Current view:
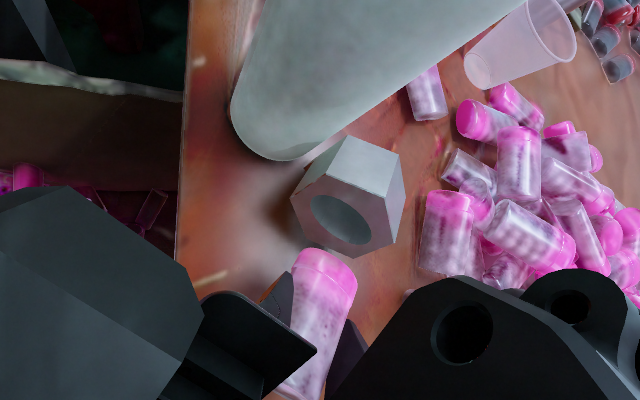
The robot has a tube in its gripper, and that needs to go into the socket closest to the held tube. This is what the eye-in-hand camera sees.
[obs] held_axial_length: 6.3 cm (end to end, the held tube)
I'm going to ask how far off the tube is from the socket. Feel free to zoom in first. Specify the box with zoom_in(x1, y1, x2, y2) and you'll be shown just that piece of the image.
zoom_in(180, 120, 460, 400)
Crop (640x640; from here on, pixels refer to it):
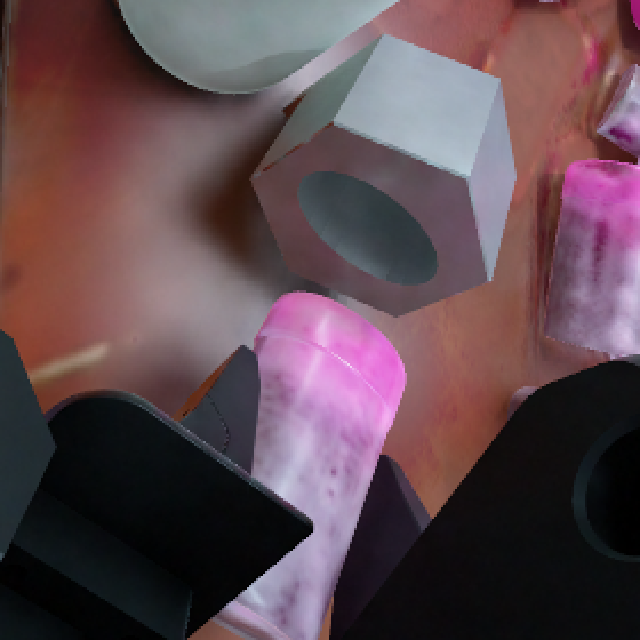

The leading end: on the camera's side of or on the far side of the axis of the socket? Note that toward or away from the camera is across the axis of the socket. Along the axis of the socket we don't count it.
Far side

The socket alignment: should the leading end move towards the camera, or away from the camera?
Towards

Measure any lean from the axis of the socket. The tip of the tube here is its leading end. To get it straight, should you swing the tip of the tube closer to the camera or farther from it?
farther

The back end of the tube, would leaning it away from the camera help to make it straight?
No

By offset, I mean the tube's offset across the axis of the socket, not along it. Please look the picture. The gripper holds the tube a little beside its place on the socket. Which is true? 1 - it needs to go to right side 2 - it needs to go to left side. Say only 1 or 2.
2

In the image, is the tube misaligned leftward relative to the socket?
No

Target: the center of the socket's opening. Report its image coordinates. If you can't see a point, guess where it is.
[367, 230]

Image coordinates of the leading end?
[345, 331]

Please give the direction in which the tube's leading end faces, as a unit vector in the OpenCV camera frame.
[0.35, -0.65, 0.67]

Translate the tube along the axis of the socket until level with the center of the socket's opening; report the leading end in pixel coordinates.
[369, 273]
